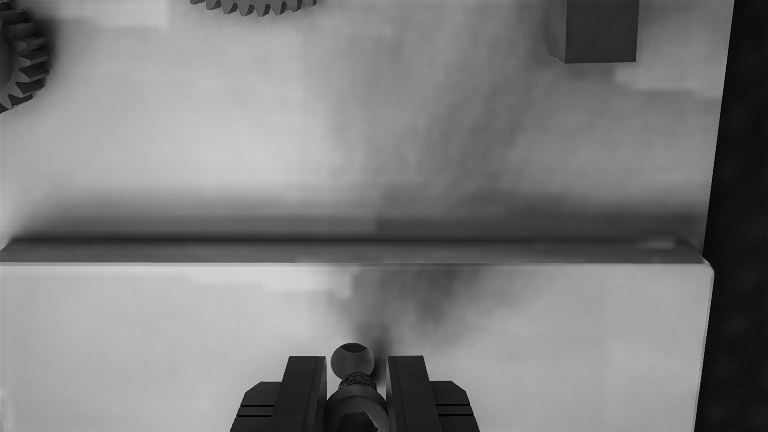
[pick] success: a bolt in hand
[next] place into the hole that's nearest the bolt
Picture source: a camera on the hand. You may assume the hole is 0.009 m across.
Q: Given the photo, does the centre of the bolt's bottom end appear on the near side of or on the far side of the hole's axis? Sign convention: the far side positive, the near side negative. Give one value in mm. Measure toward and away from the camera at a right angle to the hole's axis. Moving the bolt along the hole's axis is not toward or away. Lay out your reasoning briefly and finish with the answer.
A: Leading end at (357,390), hole at (352,362)
Gap along the axis ≈ 1.9 mm
Pushed straight in, it lands at (357,386)
Its miss has a component of 23.3 px to the far side
Scale that way ≈ 4.22 px/mm
Offset = 23.3 / 4.22 = 5.5 mm
Answer: 5.5
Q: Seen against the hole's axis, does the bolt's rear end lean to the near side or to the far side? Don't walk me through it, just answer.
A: near side
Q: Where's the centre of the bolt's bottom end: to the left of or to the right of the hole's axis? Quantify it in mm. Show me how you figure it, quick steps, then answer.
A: Leading end at (357,390), hole at (352,362)
Gap along the axis ≈ 1.9 mm
Pushed straight in, it lands at (357,386)
Its miss has a component of 6.7 px right
Scale that way ≈ 4.71 px/mm
Offset = 6.7 / 4.71 = 1.4 mm
Answer: right, 1.4 mm
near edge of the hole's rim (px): (353,343)
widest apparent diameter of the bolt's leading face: 40 px
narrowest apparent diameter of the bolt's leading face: 38 px
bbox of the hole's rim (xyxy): [331, 343, 373, 381]
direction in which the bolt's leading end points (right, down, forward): [-0.02, -0.04, 1.00]
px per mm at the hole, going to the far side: 4.3
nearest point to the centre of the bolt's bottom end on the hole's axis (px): (352,367)
